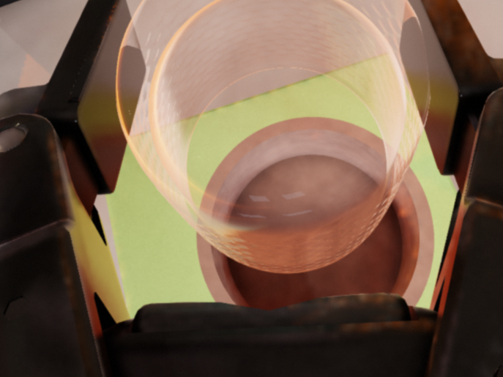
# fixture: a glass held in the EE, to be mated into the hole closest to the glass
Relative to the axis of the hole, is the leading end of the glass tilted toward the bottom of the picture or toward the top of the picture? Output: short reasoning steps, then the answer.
Leading end at (285, 161)
50 mm back along its center line: (279, 124)
If it were straight, that would be at (276, 113)
The difference has a component of 10.6 px toward the bottom of the picture
At about 3.47 px/mm, that's 10.6 / 3.47 = 3.1 mm
Its back end leans asin(3.1 / 50) = 4° that way, so its leading end points toward the top of the picture
Answer: Up

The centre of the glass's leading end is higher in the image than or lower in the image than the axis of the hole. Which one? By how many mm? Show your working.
Leading end at (285, 161), hole at (313, 227)
Gap along the axis ≈ 15.5 mm
Pushed straight in, it lands at (287, 171)
Its miss has a component of 57.0 px toward the top of the picture
Scale that way ≈ 2.6 px/mm
Offset = 57.0 / 2.6 = 21.9 mm
Answer: Higher, 21.9 mm

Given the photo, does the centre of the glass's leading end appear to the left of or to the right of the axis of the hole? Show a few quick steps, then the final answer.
Leading end at (285, 161), hole at (313, 227)
Gap along the axis ≈ 15.5 mm
Pushed straight in, it lands at (287, 171)
Its miss has a component of 24.3 px to the left
Scale that way ≈ 2.61 px/mm
Offset = 24.3 / 2.61 = 9.3 mm
Answer: Left

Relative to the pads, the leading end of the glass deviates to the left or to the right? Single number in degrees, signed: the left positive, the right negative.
0

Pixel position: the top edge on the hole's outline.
(310, 129)

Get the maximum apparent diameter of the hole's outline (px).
215 px

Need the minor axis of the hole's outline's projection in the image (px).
208 px

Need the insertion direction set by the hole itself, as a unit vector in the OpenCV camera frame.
[0.08, 0.37, 0.93]

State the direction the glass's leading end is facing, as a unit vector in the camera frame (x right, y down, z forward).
[0.06, 0.31, 0.95]
